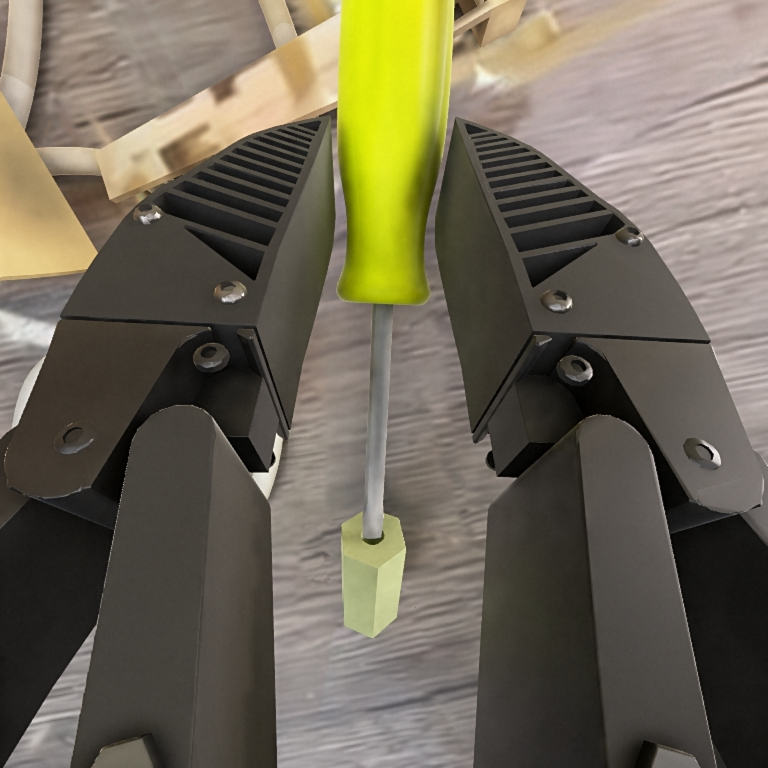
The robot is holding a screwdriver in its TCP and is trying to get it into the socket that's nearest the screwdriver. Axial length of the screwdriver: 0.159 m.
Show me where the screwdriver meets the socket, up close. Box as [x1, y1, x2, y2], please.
[300, 450, 440, 590]
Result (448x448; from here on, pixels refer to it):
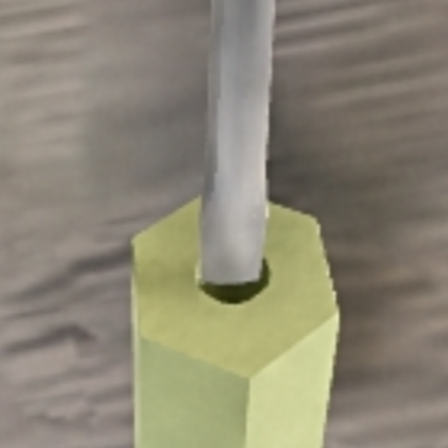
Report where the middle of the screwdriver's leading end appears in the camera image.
[230, 280]
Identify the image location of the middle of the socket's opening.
[233, 274]
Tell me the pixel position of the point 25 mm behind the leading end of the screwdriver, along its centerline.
[242, 40]
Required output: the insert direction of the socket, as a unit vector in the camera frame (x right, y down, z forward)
[-0.05, 0.85, 0.52]
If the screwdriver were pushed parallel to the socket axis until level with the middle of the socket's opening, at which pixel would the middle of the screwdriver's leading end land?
[229, 288]
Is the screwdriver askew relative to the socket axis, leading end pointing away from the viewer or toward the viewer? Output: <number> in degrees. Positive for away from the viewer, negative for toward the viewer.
-19
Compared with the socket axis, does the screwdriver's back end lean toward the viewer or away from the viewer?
away
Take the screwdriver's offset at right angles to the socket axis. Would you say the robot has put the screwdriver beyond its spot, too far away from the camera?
No
